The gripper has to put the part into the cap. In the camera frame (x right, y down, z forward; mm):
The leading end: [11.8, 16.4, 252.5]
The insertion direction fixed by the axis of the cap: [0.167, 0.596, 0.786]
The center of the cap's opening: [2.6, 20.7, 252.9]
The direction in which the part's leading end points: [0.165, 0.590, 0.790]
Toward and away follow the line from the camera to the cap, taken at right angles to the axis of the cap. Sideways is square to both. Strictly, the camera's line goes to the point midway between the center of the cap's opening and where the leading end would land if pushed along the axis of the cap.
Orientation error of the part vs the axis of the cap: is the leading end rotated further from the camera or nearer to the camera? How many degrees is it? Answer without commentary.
0°

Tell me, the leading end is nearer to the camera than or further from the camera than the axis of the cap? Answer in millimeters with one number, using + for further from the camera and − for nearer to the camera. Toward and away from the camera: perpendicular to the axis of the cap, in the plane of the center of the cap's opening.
1

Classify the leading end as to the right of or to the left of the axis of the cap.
right
